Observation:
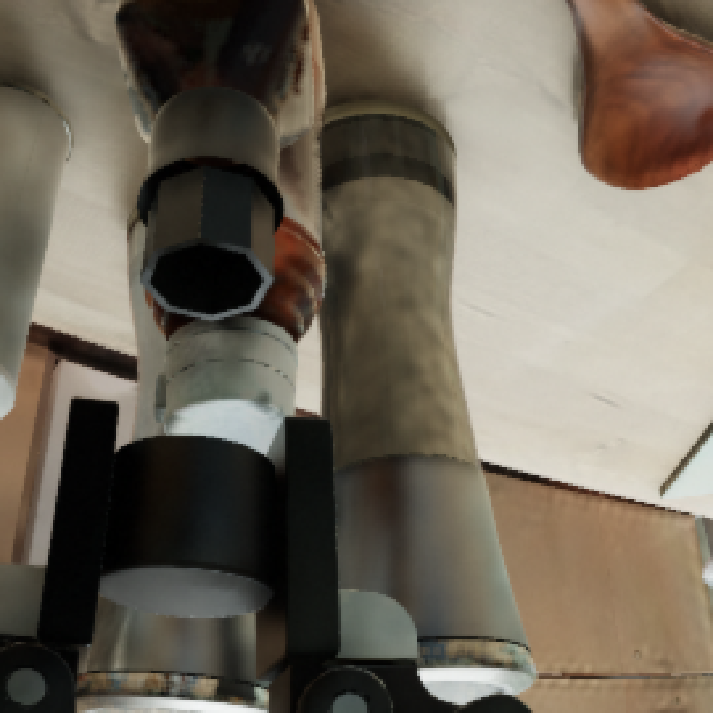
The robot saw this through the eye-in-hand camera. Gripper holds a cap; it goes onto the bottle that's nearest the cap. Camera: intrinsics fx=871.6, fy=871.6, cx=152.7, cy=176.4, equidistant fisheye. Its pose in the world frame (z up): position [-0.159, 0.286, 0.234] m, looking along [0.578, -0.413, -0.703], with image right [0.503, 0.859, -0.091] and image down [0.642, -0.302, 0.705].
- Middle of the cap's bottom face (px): (192, 472)
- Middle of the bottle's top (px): (205, 281)
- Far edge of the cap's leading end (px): (190, 504)
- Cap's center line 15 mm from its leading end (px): (186, 562)
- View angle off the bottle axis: 52 deg
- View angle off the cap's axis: 65 deg
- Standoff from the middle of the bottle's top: 28 mm
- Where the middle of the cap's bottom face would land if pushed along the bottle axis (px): (203, 324)
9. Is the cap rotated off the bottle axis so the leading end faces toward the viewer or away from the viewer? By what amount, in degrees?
1 deg toward
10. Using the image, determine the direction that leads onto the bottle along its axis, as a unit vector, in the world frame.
[0.00, 0.00, -1.00]
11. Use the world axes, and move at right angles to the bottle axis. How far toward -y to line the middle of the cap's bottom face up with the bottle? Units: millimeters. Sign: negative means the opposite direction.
-6
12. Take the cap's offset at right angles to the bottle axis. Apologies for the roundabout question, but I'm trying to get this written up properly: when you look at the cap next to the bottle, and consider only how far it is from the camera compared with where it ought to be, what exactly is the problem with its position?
It's too far from the camera
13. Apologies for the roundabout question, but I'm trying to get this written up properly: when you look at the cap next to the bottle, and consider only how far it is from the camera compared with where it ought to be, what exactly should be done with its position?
Move it closer to the camera
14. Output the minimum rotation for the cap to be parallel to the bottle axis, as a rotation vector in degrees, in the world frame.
[0, -1, 0]
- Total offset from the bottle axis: 12 mm
